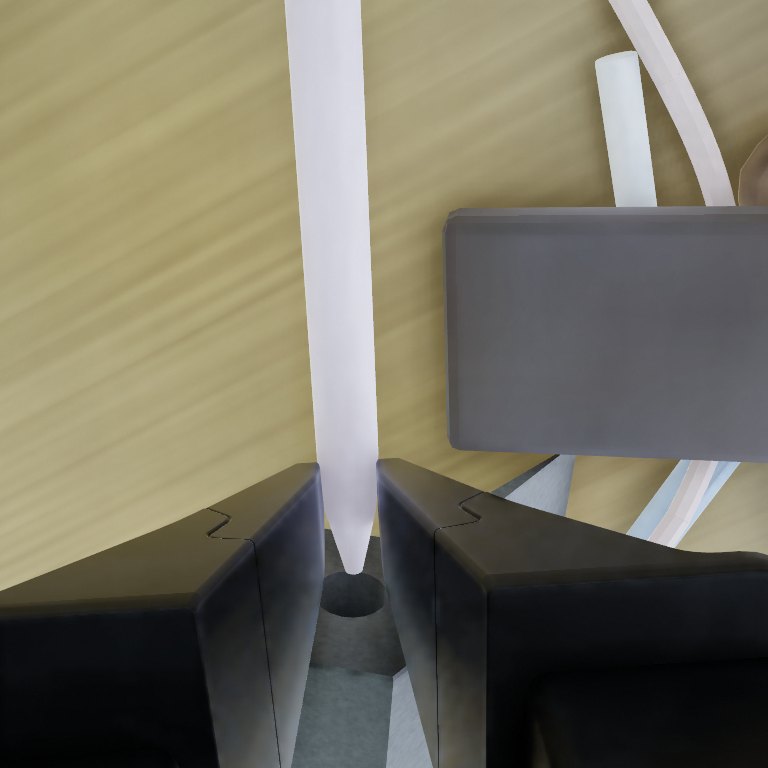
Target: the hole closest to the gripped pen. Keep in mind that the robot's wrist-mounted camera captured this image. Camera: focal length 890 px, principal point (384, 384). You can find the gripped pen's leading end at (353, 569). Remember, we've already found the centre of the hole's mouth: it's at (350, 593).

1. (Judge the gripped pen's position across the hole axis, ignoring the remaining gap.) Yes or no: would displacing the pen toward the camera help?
Yes

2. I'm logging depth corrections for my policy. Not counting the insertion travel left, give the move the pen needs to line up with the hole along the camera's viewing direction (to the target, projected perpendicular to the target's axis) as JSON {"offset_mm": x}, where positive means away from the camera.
{"offset_mm": -3.7}

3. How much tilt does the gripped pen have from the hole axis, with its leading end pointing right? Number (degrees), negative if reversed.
+5

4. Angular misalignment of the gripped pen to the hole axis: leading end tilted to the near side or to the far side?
near side
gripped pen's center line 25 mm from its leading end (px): (347, 439)
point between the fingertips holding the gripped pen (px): (356, 480)
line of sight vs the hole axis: 52°
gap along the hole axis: 2.2 mm
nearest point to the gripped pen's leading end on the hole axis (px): (351, 582)
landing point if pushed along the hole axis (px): (353, 580)
